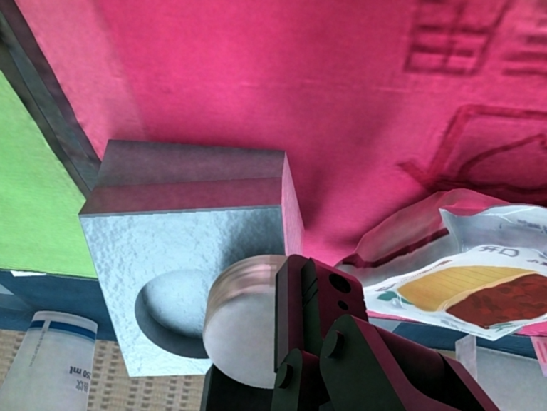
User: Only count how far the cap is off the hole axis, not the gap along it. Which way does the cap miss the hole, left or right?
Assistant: right

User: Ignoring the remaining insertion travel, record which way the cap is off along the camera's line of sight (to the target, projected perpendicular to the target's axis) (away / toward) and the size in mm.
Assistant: Toward, 18.2 mm

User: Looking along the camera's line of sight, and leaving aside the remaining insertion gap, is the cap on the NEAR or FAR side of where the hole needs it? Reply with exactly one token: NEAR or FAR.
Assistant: NEAR
